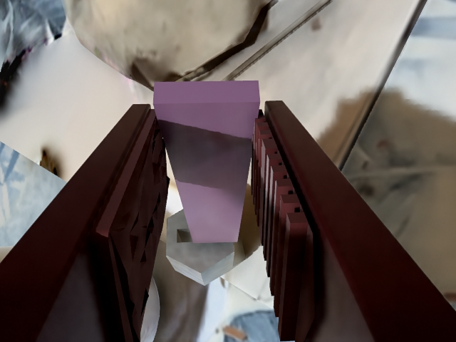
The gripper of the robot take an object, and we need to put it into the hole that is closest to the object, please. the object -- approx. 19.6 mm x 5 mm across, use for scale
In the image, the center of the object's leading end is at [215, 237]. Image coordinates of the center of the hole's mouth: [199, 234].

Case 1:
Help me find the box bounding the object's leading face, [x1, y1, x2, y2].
[193, 230, 237, 243]

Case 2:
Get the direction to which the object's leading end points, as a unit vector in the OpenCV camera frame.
[-0.02, 0.43, 0.90]

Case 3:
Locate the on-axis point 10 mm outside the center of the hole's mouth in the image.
[198, 228]

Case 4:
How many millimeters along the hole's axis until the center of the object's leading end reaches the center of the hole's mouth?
3.0 mm

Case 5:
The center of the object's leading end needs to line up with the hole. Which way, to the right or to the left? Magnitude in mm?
left, 6.7 mm

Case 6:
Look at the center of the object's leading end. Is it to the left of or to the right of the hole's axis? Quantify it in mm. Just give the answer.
right, 6.7 mm

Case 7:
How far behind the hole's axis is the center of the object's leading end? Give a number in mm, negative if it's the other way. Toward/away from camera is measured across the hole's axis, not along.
-3.0

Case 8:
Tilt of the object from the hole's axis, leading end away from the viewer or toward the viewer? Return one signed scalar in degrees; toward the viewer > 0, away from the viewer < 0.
0

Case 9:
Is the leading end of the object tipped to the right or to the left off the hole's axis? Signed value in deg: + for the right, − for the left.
0

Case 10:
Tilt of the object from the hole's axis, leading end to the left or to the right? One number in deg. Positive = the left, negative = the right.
0

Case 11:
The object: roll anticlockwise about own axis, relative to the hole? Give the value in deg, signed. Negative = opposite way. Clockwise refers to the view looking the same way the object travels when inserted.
-1

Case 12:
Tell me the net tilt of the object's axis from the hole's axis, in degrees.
0 deg

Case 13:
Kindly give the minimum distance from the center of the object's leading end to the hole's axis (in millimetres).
7.3 mm
